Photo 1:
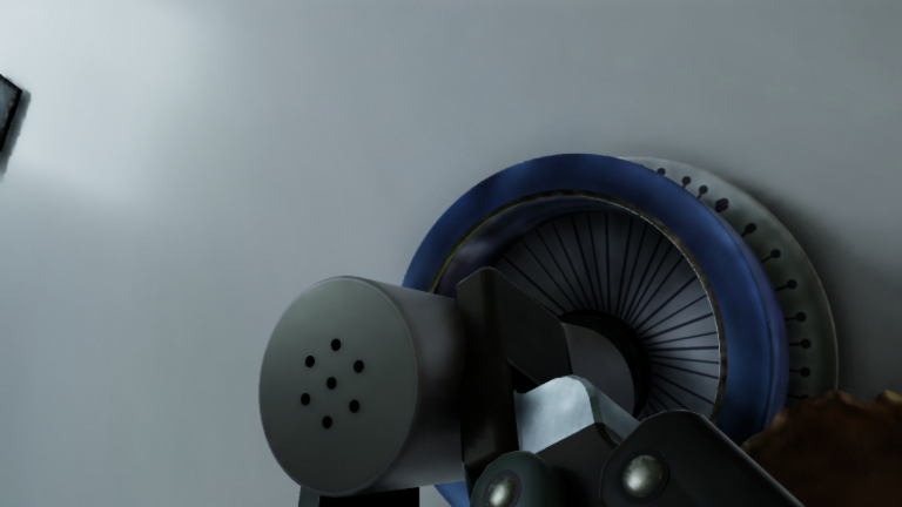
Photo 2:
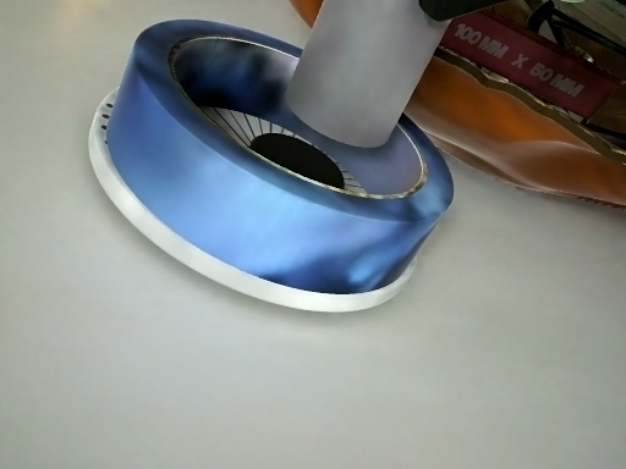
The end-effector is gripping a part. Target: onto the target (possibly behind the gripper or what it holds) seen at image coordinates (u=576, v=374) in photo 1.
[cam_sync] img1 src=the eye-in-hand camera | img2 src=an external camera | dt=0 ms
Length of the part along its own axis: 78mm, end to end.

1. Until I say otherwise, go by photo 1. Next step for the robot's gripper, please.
Swing the part's tail end 4° down in the image and 3° towards the camera, pivoting on its leading end. Move the part 5 mm up in the image and 4 mm away from the camera. Then slide it straight on.
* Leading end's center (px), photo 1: (567, 394)
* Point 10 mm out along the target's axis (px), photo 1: (560, 375)
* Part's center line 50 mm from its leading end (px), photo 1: (443, 388)
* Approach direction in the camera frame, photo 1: [0.52, 0.12, 0.85]
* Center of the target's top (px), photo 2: (300, 161)
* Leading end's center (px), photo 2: (337, 114)
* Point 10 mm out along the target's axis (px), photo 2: (315, 132)
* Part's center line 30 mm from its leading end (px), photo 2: (384, 16)
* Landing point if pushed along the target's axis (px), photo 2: (313, 160)
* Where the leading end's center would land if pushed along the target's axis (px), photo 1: (593, 391)
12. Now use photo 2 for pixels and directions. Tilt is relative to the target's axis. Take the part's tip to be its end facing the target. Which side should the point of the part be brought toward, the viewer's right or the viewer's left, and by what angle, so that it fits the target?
The viewer's left, 3°
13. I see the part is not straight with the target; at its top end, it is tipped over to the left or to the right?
It is tipped to the left.
